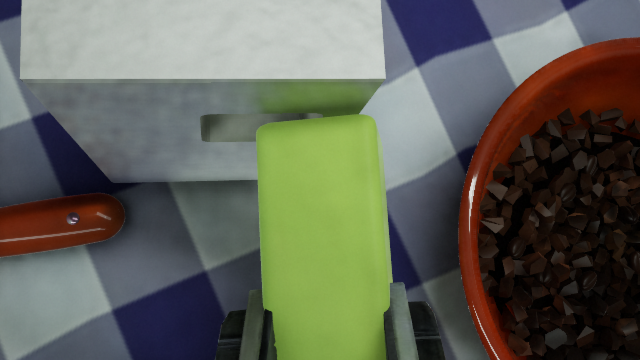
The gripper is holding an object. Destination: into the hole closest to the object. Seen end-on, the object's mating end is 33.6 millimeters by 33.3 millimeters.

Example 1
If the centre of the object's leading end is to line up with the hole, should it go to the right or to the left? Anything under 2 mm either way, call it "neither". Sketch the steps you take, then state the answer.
Leading end at [321, 130], hole at [259, 128]
Gap along the axis ≈ 1.9 mm
Pushed straight in, it lands at [321, 123]
Its miss has a component of 62.6 px to the right
Scale that way ≈ 3.39 px/mm
Offset = 62.6 / 3.39 = 18.5 mm
=> Left
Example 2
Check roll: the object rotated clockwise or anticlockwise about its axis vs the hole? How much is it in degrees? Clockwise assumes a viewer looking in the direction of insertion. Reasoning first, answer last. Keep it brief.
Across its leading end, its midline runs from [267, 135] to [377, 125]
Matched to the hole, that would run from [266, 131] to [376, 129]
So it's rolled about 17° anticlockwise
=> 17° anticlockwise
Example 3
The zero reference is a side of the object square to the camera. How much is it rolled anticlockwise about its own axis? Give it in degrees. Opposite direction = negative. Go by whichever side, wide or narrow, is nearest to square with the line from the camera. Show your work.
Across its leading end, its midline runs from [267, 135] to [377, 125]
Square to the camera, that would run from [266, 133] to [377, 127]
So it's rolled about 8° anticlockwise
=> 8
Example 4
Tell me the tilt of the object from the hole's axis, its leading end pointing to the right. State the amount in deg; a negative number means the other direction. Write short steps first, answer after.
Leading end at [321, 130]
50 mm back along its center line: [332, 303]
If it were straight, that would be at [330, 303]
The difference has a component of 1.3 px to the right
At about 3.55 px/mm, that's 1.3 / 3.55 = 0.4 mm
Its back end leans asin(0.4 / 50) = 0° that way
=> 0
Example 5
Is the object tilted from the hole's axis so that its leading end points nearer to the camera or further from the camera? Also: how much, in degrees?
1° further
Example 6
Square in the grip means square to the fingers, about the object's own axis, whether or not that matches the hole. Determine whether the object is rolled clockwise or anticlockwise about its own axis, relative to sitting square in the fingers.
Anticlockwise
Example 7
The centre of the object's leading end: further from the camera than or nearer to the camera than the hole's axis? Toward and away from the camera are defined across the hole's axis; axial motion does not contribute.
Nearer
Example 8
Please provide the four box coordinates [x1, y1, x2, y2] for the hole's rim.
[199, 113, 324, 142]
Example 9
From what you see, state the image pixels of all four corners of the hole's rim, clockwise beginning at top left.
[199, 114], [324, 113], [309, 140], [201, 142]
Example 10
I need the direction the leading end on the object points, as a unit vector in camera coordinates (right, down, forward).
[-0.06, -0.98, 0.18]
